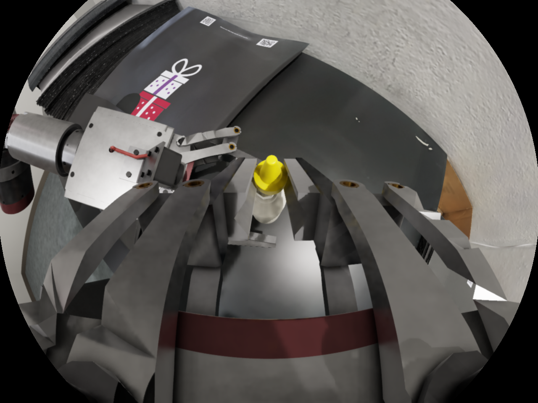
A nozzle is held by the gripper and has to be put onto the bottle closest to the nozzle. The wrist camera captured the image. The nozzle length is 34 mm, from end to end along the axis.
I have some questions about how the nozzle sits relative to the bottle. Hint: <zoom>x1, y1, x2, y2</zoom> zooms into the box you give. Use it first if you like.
<zoom>220, 130, 320, 230</zoom>
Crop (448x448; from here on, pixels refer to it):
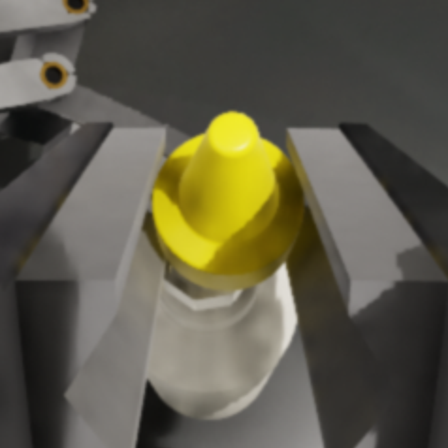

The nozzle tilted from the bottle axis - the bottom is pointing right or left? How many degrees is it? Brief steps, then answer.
Bottom at (226, 223)
30 mm back along its center line: (232, 146)
If it were straight, that would be at (232, 145)
The difference has a component of 0.2 px left
At about 9.24 px/mm, that's 0.2 / 9.24 = 0.0 mm
Its top leans asin(0.0 / 30) = 0° that way
=> 0°

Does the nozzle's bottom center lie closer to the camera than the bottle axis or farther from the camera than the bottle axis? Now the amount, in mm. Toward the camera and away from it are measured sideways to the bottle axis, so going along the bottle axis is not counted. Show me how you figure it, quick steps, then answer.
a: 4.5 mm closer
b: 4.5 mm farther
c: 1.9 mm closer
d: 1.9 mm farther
Bottom at (226, 223), bottle at (205, 251)
Gap along the axis ≈ 8.5 mm
Pushed straight on, it lands at (225, 239)
Its miss has a component of 12.0 px farther from the camera
Scale that way ≈ 6.34 px/mm
Offset = 12.0 / 6.34 = 1.9 mm
=> d

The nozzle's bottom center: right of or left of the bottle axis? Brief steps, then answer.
Bottom at (226, 223), bottle at (205, 251)
Gap along the axis ≈ 8.5 mm
Pushed straight on, it lands at (225, 239)
Its miss has a component of 19.3 px right
Scale that way ≈ 6.58 px/mm
Offset = 19.3 / 6.58 = 2.9 mm
=> Right

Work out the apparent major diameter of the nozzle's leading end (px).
140 px

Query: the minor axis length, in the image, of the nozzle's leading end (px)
133 px

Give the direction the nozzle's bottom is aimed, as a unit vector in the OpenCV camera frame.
[-0.01, 0.17, 0.99]

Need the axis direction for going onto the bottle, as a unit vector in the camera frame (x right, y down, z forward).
[-0.01, 0.17, 0.98]

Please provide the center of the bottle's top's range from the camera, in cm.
12.7 cm
